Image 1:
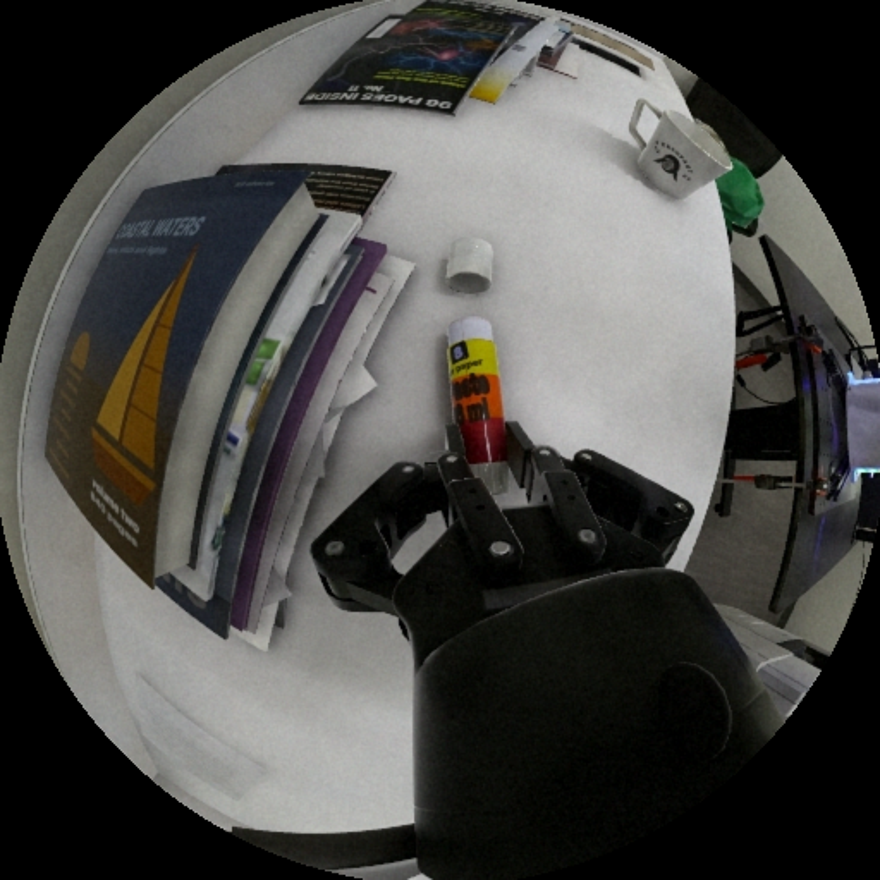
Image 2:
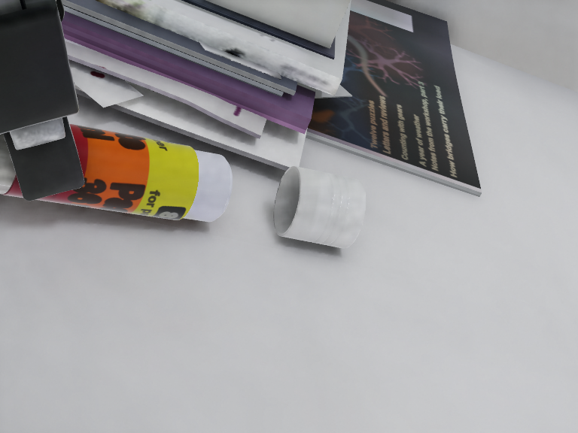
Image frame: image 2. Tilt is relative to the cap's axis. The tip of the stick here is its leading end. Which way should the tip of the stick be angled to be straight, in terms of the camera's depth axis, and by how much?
Toward the camera, 10.1°
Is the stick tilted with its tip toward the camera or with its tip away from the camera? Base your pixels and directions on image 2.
It's tilted 10.1° with its tip away from the camera.
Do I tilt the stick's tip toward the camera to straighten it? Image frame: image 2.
Yes.
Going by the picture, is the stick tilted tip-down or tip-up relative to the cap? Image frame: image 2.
tip-up
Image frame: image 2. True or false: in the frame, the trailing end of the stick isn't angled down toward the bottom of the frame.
False
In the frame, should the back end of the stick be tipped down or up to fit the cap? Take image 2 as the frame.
up
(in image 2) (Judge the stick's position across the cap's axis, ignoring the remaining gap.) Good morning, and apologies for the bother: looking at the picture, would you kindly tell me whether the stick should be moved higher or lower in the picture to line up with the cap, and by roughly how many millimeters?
Higher, by 1 mm
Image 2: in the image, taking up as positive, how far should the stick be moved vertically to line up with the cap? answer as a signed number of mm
+1 mm
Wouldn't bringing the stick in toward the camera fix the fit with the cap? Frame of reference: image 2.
No
